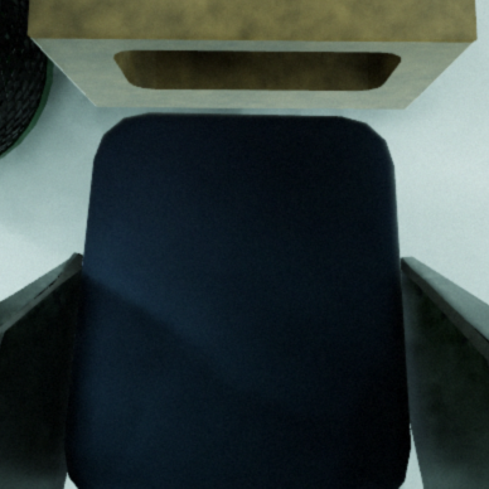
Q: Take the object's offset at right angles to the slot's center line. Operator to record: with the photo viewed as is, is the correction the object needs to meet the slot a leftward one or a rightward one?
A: Rightward
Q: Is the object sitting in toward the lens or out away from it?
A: in
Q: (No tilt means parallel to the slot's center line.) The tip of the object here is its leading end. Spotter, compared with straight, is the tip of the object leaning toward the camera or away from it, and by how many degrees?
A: Away from the camera, 10.8°
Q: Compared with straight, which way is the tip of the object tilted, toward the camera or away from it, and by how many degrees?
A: Away from the camera, 10.8°
